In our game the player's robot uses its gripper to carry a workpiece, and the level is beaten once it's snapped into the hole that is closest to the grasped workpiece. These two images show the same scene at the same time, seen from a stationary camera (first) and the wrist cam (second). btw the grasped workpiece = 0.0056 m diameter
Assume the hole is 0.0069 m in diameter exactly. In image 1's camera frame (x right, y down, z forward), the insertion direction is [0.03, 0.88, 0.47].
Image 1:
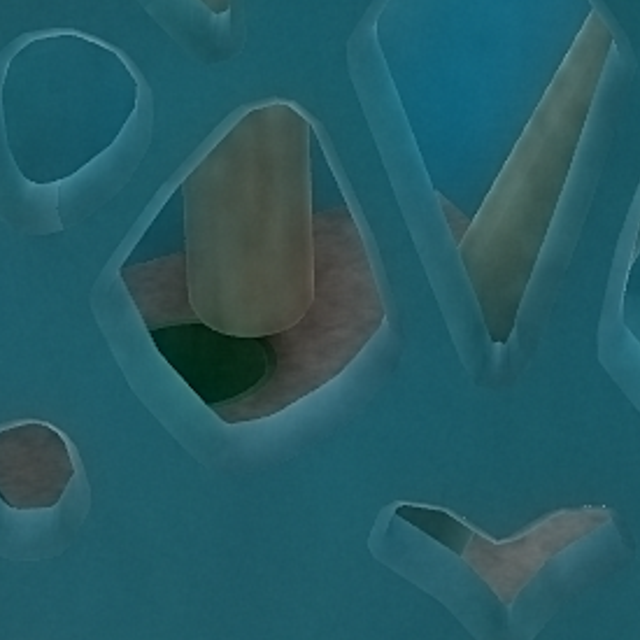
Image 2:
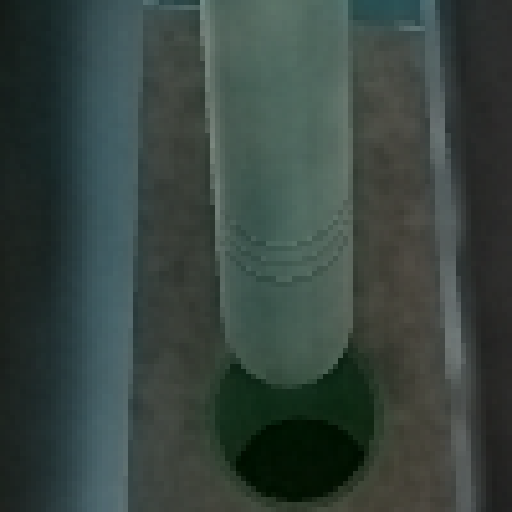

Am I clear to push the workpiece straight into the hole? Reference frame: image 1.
Not yet. Shift the workpiece 2.9 mm left and 1.9 mm closer to the camera. Then slide it straight in.
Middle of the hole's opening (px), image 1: (189, 364)
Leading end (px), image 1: (252, 313)
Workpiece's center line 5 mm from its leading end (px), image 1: (248, 217)
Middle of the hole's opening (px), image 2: (294, 416)
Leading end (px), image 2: (287, 324)
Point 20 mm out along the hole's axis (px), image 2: (282, 296)
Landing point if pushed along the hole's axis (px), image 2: (288, 332)
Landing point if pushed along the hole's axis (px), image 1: (253, 338)
